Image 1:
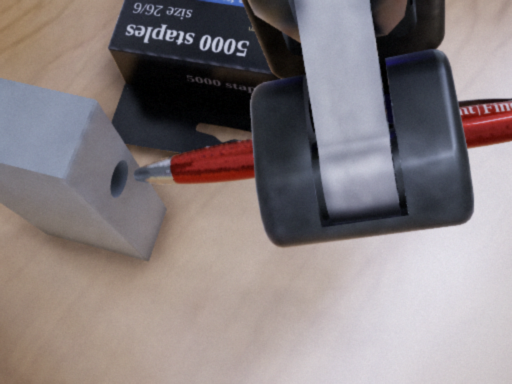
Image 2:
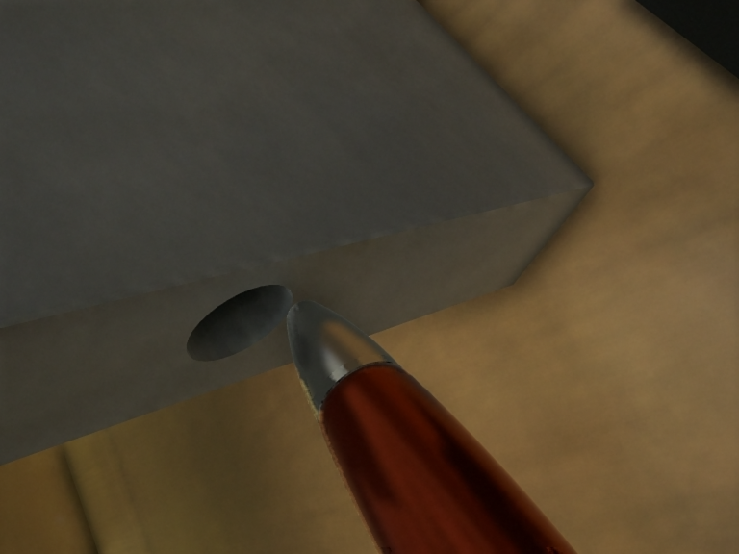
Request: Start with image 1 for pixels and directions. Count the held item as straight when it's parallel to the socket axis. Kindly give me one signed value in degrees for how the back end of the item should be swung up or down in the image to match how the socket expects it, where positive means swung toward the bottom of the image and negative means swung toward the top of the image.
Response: +20°
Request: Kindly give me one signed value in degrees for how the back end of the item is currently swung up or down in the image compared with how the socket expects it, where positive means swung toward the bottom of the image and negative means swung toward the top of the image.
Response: -20°
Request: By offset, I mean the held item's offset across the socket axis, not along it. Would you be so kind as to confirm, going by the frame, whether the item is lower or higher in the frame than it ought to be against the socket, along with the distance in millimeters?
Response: Higher, 2 mm
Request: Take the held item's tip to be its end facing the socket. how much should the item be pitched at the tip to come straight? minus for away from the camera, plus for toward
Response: +7°
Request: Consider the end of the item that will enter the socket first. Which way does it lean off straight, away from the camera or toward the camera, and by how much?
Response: Away from the camera, 7°
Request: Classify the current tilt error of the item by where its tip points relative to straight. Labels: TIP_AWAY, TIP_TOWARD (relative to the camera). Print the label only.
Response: TIP_AWAY
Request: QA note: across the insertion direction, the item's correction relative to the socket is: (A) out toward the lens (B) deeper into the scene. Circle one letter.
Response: A
